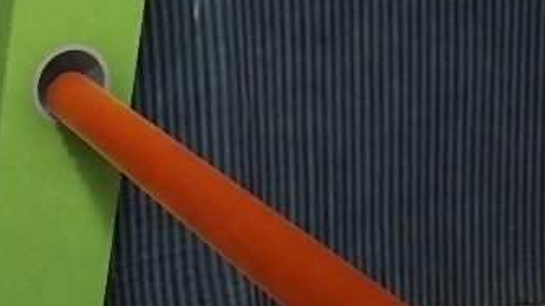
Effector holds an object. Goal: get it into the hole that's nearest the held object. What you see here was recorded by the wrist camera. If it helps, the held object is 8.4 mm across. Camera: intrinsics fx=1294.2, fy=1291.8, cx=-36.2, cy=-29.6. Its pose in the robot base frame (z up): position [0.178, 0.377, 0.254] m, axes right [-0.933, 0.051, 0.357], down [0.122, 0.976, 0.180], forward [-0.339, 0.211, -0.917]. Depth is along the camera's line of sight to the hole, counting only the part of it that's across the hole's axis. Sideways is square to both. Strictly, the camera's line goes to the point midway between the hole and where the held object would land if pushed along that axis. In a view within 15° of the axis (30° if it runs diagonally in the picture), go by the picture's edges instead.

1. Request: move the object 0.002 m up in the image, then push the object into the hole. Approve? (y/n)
No. Swing the object's rear end 3° up in the image and 4° away from the camera, pivoting on its leading end. Then make that move, and guide it straight in.

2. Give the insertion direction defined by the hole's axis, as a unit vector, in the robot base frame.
[0.00, 0.00, -1.00]

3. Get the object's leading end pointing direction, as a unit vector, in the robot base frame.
[-0.08, 0.00, -1.00]

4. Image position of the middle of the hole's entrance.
(71, 85)

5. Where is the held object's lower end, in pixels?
(69, 95)

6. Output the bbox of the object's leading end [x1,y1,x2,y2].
[45, 71, 92, 119]

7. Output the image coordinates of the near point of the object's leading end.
(49, 83)

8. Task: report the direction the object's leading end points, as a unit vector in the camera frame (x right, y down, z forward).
[-0.28, -0.19, 0.94]

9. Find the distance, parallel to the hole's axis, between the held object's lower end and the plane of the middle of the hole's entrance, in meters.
0.001 m

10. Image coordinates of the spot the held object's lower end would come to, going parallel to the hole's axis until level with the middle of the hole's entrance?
(66, 93)
